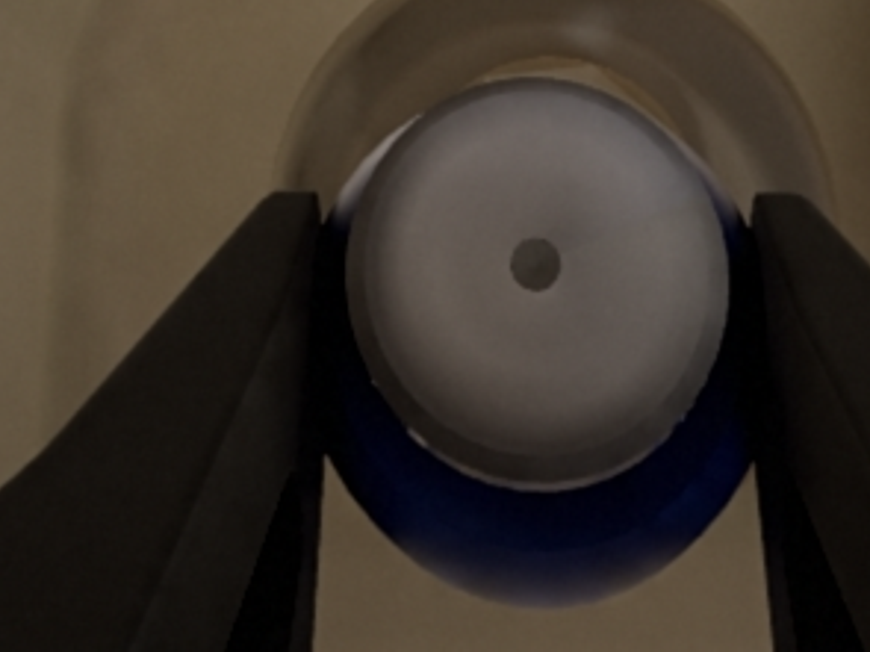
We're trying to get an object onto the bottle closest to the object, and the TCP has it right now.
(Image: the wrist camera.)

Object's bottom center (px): (536, 360)
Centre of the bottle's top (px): (555, 206)
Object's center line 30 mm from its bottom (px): (535, 264)
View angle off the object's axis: 8 deg
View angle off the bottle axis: 2 deg
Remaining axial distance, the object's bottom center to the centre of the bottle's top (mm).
Hard to tell from nearly end-on: roughly 14 to 30 mm. A look from the side would settle it.
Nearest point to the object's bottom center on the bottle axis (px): (559, 190)
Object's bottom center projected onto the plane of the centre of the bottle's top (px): (536, 350)
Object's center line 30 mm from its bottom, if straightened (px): (537, 380)
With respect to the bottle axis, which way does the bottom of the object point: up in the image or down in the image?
Down
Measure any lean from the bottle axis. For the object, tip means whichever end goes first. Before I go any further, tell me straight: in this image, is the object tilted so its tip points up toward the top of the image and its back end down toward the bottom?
No
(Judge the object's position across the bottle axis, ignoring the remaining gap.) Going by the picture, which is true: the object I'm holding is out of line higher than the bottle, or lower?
lower
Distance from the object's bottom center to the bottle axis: 9.9 mm
